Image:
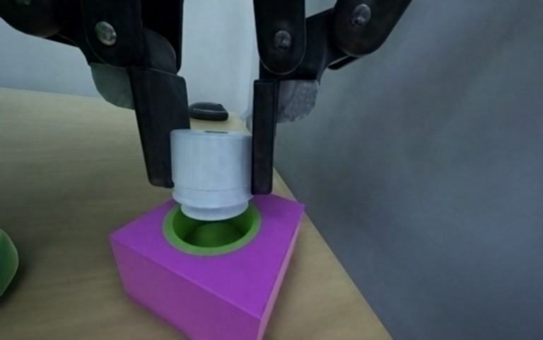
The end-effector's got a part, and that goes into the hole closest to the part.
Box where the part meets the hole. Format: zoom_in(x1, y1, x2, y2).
zoom_in(90, 50, 310, 270)
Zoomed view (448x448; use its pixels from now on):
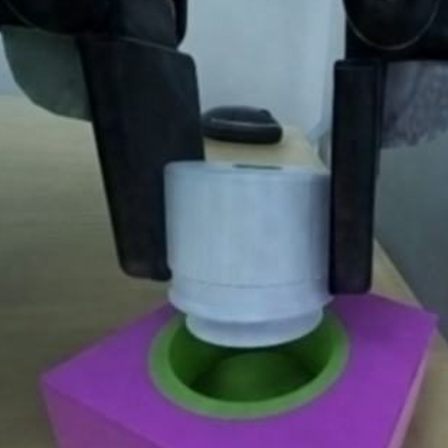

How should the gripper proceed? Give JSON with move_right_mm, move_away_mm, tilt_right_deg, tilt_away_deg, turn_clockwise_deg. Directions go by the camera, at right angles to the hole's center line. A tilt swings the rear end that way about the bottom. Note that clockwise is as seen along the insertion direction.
{"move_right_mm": -0.2, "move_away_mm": -0.6, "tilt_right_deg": 1, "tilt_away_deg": -11, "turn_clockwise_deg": 0}
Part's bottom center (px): (258, 314)
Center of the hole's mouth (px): (256, 339)
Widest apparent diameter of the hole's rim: 166 px
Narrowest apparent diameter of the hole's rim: 105 px
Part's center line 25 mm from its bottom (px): (258, 187)
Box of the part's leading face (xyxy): [186, 290, 322, 348]
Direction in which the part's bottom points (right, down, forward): [-0.07, 0.97, 0.24]
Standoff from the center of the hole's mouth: 5.7 mm
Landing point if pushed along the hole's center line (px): (257, 337)
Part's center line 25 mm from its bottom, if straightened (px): (260, 193)
